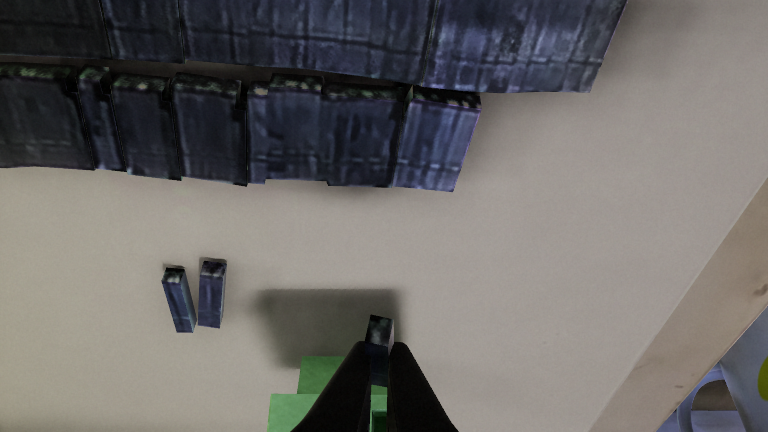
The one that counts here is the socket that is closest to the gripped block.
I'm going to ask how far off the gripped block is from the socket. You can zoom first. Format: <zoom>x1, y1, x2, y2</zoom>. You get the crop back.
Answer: <zoom>270, 262, 440, 432</zoom>
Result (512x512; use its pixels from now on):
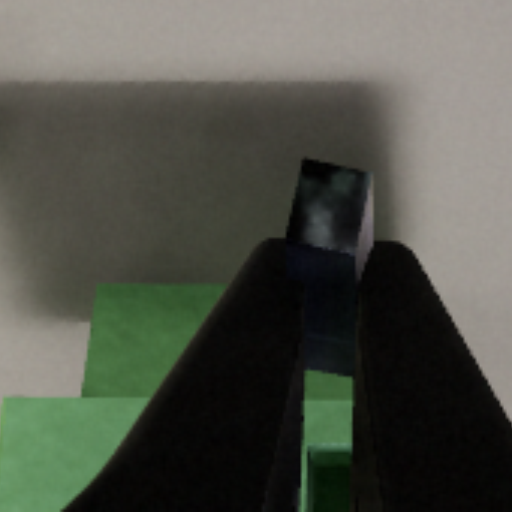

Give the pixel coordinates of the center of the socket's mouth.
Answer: [341, 478]

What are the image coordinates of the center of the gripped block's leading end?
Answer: [332, 336]

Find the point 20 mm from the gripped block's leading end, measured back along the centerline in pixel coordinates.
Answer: [310, 223]

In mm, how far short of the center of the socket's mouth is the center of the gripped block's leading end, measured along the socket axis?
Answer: Unclear when looking along the axis: about 24 to 41 mm. A side view would help.

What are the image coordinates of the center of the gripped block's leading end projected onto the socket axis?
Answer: [319, 397]

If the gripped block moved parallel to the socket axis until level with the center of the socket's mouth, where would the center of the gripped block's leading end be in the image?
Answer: [350, 428]

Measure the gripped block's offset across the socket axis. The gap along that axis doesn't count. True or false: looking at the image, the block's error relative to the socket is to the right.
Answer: True

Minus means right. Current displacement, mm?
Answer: -0.8 mm

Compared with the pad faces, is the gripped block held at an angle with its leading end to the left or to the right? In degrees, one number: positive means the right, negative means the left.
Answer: 4.1

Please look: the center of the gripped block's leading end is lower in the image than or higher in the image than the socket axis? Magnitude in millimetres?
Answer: higher, 4.0 mm

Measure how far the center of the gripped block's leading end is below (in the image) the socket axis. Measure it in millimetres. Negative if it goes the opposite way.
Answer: -4.0

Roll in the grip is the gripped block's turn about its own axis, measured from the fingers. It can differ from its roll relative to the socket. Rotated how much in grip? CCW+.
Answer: -9.6°

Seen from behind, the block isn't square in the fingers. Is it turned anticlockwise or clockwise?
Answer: clockwise

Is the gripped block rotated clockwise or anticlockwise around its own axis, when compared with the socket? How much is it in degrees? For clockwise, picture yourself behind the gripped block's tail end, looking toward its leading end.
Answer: clockwise, 10.1°

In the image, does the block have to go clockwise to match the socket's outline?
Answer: No.

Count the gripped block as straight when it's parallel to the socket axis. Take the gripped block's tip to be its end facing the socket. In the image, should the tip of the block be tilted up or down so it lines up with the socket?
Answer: up

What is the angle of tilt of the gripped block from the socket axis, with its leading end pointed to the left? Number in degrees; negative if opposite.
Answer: -0.9
